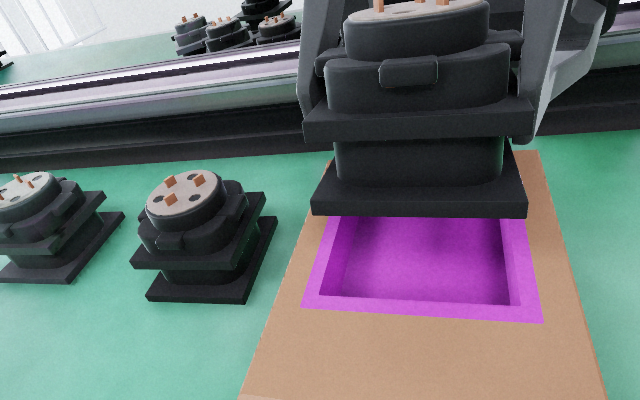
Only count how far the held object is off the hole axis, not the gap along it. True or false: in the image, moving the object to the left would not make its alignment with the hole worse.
True

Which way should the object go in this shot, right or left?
It should go left.

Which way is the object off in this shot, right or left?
It's off to the right.

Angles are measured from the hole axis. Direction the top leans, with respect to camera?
Away from the camera.

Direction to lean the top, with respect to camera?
Toward the camera.

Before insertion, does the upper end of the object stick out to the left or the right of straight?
right

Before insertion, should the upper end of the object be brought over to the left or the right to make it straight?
left

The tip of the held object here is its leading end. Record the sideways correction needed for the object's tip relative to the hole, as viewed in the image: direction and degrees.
Right, 3°

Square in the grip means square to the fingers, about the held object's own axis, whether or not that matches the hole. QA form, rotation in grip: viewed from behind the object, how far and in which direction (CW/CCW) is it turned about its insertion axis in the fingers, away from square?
6° CCW

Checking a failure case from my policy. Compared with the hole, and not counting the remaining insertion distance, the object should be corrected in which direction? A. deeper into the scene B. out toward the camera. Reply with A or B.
B
